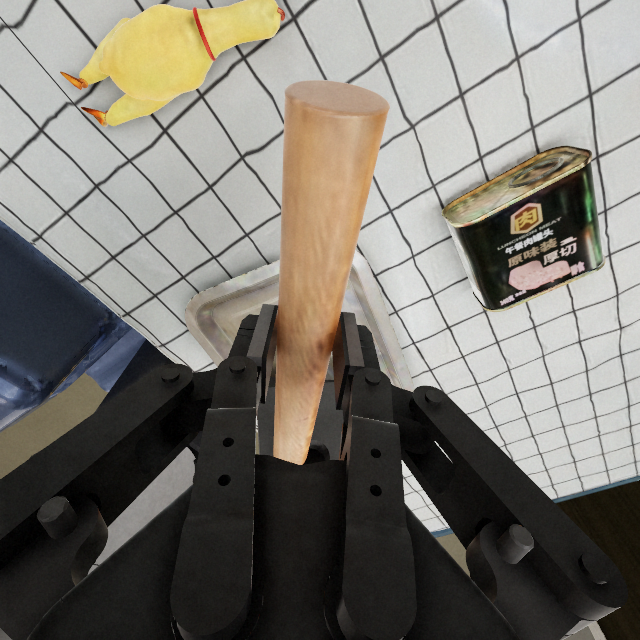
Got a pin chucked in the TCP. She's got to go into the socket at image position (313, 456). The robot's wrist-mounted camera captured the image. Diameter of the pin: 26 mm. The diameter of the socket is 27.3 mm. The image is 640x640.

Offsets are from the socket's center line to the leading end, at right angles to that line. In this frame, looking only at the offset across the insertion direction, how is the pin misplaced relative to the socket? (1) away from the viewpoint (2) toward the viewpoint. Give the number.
2
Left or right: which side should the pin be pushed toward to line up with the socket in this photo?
right
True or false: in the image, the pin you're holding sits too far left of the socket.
True
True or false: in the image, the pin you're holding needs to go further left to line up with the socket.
False
